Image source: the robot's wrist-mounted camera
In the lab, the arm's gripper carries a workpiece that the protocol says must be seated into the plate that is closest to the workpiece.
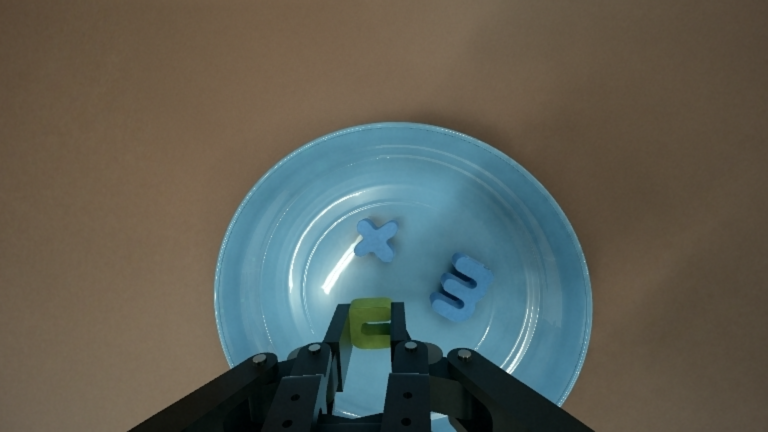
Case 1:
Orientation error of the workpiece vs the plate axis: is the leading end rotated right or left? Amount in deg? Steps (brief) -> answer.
Leading end at (372, 317)
10 mm back along its center line: (371, 326)
If it were straight, that would be at (369, 326)
The difference has a component of 1.2 px right
At about 2.04 px/mm, that's 1.2 / 2.04 = 0.6 mm
Its back end leans asin(0.6 / 10) = 3° that way, so its leading end points left
Final answer: 3 deg left

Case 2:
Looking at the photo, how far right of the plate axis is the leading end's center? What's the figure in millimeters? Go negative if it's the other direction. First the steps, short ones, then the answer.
Leading end at (372, 317), plate at (391, 317)
Gap along the axis ≈ 2.5 mm
Pushed straight in, it lands at (373, 315)
Its miss has a component of 18.4 px left
Scale that way ≈ 1.9 px/mm
Offset = 18.4 / 1.9 = 9.7 mm
Final answer: -9.7

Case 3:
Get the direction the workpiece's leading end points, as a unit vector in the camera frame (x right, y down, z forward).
[0.04, -0.16, 0.99]

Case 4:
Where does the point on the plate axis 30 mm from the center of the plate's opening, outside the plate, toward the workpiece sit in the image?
(386, 348)
